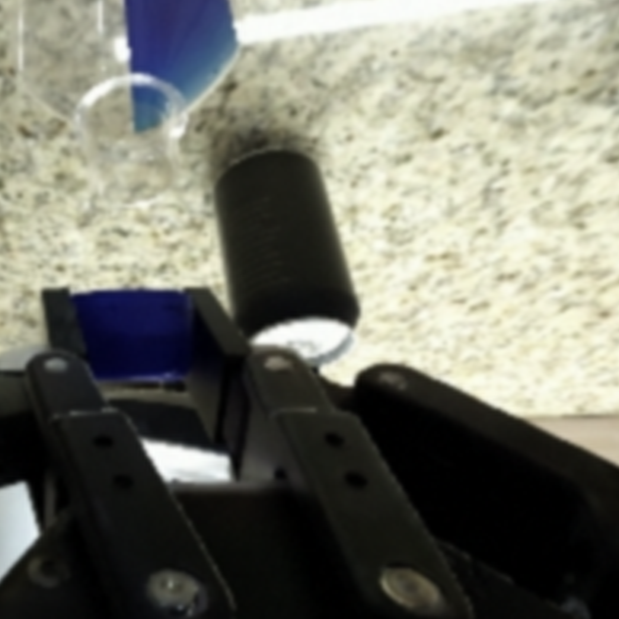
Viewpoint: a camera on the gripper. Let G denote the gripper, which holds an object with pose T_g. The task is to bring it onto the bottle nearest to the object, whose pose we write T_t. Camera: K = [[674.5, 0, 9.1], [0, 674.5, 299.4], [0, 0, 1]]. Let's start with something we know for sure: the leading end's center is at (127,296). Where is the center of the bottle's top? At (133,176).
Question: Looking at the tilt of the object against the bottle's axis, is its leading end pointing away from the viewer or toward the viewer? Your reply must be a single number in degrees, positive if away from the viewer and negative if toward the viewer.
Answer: -26

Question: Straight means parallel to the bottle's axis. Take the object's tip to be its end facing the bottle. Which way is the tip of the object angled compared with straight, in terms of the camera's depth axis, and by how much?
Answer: Toward the camera, 26°
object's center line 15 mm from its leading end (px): (128,359)
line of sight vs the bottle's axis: 47°
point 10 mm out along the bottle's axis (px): (135,204)
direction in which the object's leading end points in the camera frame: [0.00, -0.99, 0.12]
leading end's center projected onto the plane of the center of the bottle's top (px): (120,181)
